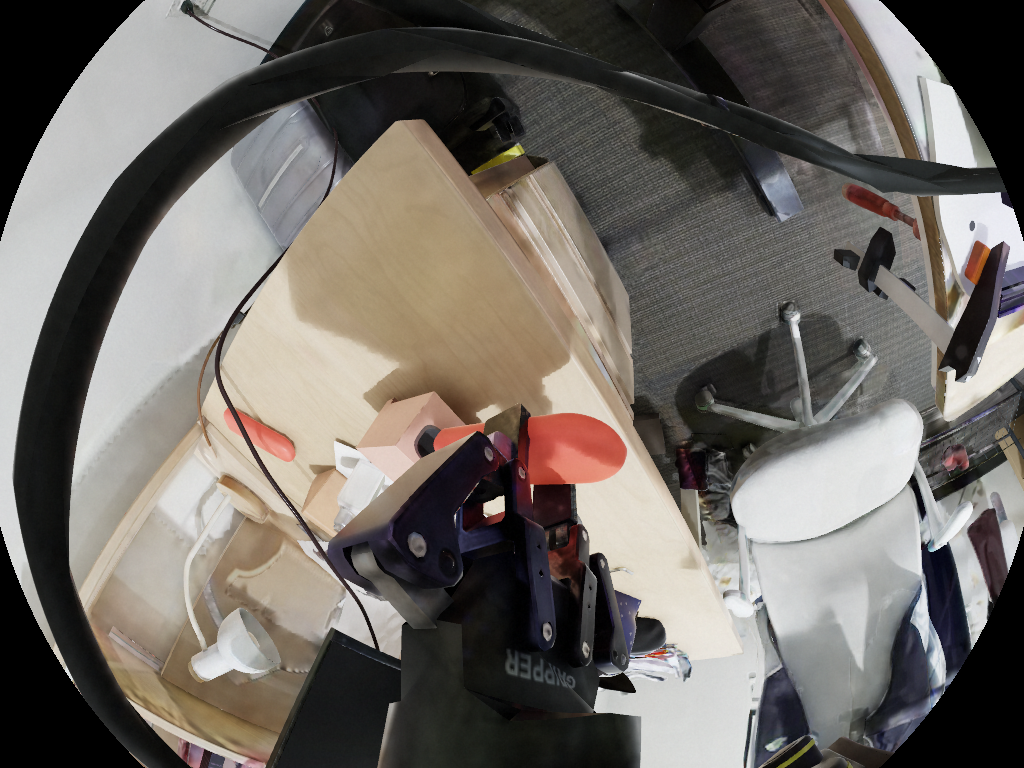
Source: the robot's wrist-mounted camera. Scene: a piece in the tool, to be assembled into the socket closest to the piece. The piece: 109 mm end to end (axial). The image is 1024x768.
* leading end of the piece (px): [459, 456]
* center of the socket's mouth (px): [445, 457]
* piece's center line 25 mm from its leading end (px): [486, 455]
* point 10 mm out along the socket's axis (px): [454, 457]
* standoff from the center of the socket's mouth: 1.26 cm
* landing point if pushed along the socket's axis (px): [447, 456]
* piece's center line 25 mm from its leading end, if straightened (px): [486, 455]
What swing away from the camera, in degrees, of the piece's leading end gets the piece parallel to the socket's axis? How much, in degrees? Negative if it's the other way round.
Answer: -0.5
